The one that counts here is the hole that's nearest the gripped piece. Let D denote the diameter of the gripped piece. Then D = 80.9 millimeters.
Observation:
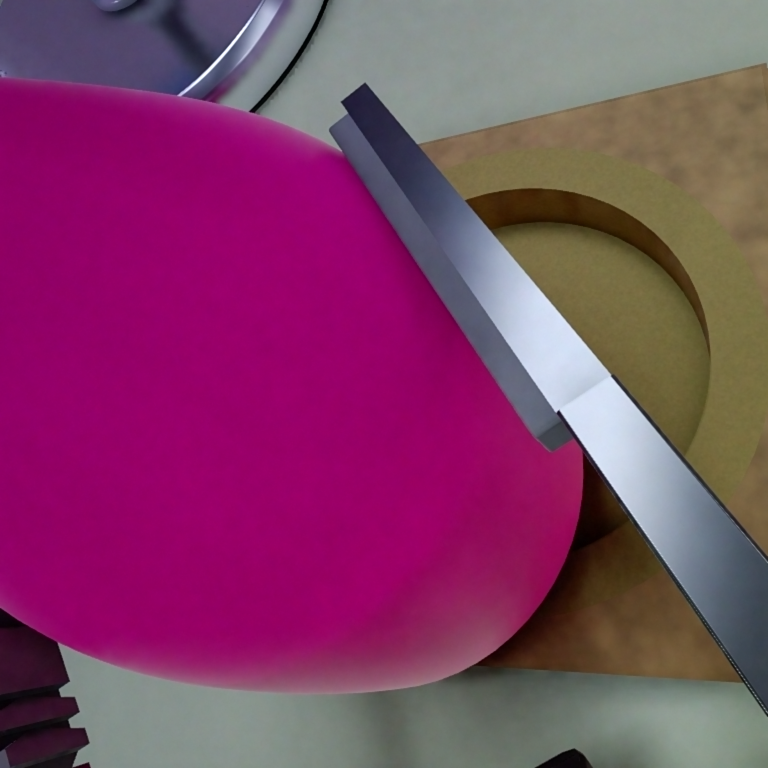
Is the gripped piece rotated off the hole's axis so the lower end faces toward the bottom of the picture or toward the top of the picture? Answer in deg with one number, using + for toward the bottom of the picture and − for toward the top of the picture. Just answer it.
1.5
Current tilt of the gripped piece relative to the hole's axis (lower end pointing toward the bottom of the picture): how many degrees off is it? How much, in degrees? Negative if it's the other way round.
1.5
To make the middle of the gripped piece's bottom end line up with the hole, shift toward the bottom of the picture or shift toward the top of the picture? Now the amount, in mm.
up, 22.5 mm
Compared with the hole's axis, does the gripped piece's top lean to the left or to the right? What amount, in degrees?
left, 0.5°
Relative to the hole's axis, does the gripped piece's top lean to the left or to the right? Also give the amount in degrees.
left, 0.5°
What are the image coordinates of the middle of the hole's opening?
(496, 363)
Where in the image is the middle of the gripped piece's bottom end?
(380, 473)
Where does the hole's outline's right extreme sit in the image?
(708, 333)
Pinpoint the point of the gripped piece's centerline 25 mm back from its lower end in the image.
(321, 444)
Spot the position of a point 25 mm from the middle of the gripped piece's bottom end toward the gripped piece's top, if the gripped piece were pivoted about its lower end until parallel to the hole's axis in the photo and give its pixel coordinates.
(322, 447)
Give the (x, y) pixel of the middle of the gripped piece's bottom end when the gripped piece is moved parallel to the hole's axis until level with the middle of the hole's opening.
(392, 479)
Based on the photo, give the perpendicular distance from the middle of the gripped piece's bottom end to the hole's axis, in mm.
32.6 mm
